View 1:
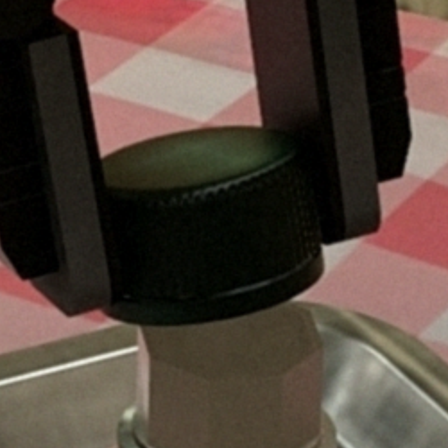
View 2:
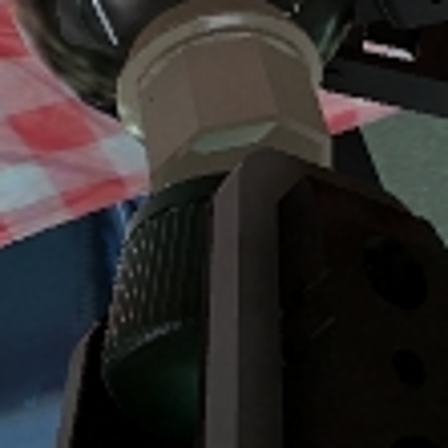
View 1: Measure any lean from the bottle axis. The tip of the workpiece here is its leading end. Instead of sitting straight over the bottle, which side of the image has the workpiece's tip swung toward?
Right

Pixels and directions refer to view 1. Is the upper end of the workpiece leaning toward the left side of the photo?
Yes

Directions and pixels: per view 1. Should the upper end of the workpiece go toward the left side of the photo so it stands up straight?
No

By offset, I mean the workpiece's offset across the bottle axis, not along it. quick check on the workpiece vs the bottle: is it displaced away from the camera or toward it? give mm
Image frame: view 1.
toward the camera, 1.9 mm

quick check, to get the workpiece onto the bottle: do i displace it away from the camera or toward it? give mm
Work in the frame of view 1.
away from the camera, 1.9 mm

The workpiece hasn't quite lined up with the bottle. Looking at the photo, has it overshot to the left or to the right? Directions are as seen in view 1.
It has overshot to the left.

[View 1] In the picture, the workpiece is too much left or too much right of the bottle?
Too much left

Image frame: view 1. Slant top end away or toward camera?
toward

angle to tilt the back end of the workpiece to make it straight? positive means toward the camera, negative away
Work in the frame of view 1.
+10.9°
